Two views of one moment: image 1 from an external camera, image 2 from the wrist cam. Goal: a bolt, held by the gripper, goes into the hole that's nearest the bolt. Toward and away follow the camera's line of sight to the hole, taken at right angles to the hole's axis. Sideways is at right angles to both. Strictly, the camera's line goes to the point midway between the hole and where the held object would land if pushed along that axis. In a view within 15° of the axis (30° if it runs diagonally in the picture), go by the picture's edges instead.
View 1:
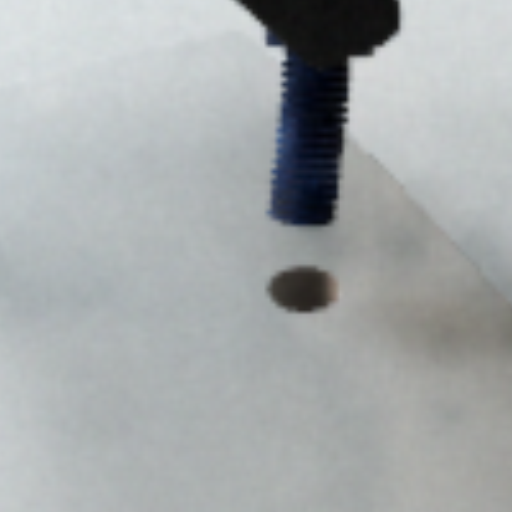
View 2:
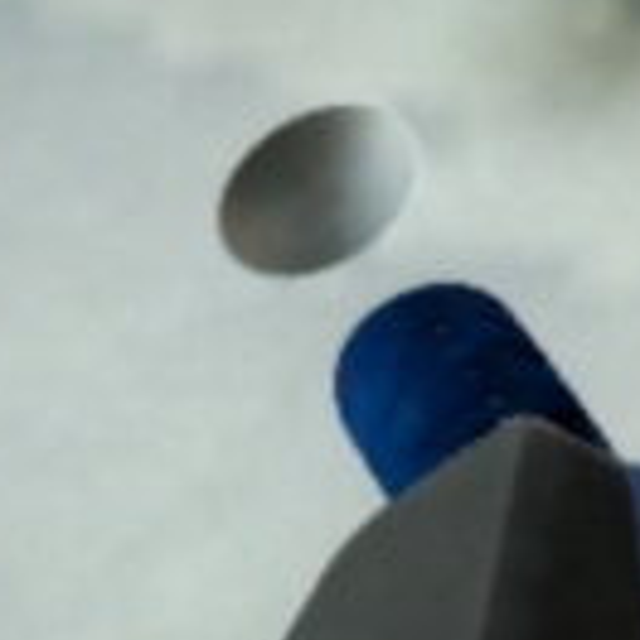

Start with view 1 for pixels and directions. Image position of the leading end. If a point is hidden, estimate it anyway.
(301, 217)

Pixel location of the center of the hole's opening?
(304, 288)

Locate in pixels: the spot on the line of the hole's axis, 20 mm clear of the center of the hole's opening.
(303, 152)

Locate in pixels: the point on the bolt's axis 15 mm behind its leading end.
(314, 94)

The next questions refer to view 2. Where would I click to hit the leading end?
(426, 368)

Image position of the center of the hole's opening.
(321, 193)

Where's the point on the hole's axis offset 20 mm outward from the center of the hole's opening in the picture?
(527, 511)

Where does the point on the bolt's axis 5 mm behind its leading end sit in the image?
(462, 422)

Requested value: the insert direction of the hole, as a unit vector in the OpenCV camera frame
[-0.41, -0.66, 0.63]

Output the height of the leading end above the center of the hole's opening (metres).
0.011 m

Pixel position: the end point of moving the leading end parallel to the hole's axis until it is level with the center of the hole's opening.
(318, 201)

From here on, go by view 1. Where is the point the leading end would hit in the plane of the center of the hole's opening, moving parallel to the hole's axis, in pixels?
(301, 289)

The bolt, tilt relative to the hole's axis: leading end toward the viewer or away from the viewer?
Toward

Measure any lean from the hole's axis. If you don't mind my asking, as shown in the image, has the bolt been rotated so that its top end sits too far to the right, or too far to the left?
Its top end sits 7° too far to the right.

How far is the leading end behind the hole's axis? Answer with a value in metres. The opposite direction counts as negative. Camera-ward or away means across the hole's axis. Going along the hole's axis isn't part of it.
0.000

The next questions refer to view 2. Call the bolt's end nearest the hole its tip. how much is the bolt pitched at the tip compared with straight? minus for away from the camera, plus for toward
-20°
